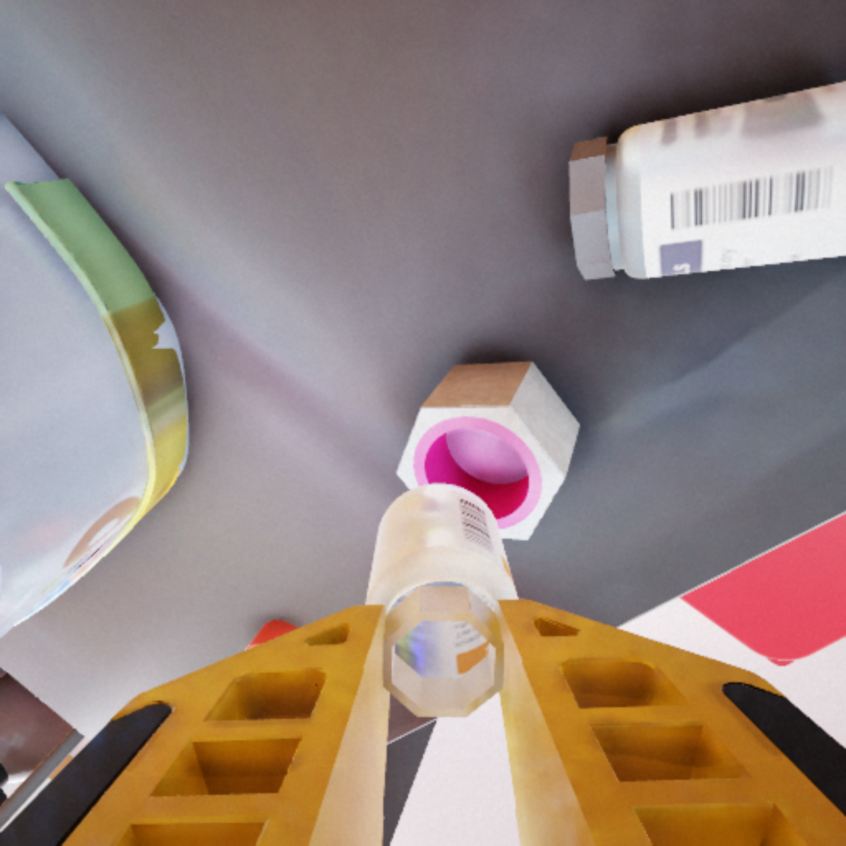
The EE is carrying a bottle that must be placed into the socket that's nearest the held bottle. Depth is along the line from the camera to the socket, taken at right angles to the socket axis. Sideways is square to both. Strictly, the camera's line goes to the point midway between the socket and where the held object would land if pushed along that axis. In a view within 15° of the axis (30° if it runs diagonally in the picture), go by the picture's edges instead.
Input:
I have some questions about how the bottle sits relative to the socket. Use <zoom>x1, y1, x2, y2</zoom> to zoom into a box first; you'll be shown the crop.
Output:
<zoom>130, 330, 630, 830</zoom>
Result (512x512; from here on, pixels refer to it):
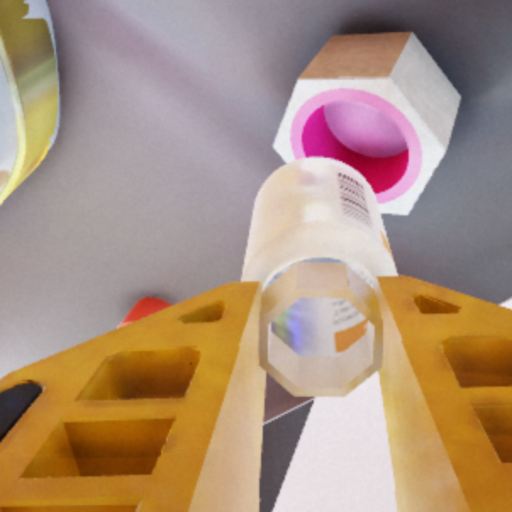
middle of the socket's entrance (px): [353, 149]
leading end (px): [315, 212]
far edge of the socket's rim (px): [334, 186]
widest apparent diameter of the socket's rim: 112 px
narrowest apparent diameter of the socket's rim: 89 px
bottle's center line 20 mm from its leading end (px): [318, 263]
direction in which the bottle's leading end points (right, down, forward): [0.00, -0.25, 0.97]
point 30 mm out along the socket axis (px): [314, 225]
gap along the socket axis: 29 mm
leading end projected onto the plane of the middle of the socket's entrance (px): [353, 140]
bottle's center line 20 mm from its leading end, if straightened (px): [280, 280]
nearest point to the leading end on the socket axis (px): [315, 222]

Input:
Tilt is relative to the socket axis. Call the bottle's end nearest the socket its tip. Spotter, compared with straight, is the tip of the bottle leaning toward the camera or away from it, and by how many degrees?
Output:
Away from the camera, 21°

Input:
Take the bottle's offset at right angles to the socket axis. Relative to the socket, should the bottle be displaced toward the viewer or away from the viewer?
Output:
Away from the viewer

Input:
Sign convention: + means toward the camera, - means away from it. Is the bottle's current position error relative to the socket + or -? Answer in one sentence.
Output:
The error is +.

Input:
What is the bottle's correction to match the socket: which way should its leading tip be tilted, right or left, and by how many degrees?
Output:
Right, 13 degrees
